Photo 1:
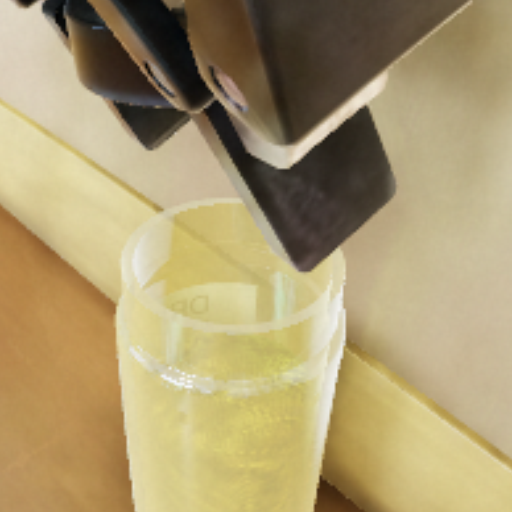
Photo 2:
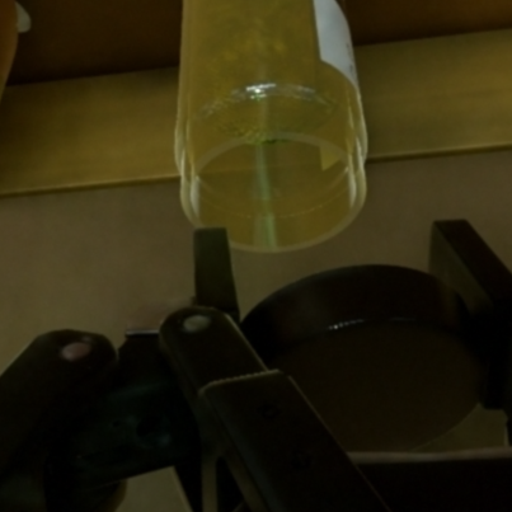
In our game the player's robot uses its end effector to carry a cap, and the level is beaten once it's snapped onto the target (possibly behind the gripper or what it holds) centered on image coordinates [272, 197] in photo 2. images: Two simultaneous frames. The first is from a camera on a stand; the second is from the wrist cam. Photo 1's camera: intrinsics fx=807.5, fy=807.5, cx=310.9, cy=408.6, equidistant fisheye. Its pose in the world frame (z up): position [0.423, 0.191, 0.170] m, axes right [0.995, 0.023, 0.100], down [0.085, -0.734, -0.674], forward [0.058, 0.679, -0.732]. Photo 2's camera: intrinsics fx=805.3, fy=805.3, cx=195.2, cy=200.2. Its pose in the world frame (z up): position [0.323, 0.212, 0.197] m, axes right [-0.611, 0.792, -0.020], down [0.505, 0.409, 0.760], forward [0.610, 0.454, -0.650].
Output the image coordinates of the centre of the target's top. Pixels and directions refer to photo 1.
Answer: (233, 258)

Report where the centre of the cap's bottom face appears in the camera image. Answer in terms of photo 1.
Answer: (214, 48)

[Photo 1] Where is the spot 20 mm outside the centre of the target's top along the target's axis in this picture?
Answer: (238, 156)

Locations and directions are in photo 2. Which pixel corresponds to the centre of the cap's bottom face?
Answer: (348, 344)

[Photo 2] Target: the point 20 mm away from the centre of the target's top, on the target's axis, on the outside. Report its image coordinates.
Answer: (277, 275)

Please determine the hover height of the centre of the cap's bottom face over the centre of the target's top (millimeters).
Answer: 33.4

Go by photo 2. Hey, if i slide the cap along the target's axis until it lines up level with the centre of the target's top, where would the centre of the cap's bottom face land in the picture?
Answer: (332, 205)

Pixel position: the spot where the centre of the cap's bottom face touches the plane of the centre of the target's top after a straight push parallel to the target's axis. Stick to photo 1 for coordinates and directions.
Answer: (208, 218)

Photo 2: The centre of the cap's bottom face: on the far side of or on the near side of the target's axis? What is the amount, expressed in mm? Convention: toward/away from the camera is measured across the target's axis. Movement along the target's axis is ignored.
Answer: 4.4 mm to the far side

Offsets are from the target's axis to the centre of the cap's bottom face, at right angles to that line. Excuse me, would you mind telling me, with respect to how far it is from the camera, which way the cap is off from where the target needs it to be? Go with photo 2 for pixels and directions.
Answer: Too far from the camera

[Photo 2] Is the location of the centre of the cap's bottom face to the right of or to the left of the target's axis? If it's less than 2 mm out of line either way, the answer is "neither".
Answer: right

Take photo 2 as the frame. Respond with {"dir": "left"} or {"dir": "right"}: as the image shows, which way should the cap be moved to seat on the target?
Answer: {"dir": "left"}

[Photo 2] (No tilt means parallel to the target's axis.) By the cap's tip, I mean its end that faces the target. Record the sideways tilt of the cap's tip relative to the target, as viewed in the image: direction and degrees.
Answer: Left, 6°

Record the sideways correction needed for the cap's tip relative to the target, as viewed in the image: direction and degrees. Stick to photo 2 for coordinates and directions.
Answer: Right, 6°

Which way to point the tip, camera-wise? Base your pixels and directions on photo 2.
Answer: Toward the camera.

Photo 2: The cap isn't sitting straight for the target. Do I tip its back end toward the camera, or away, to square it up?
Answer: Away

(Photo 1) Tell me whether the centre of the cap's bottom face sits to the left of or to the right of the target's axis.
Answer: left

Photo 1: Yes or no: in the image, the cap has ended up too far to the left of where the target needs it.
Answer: Yes
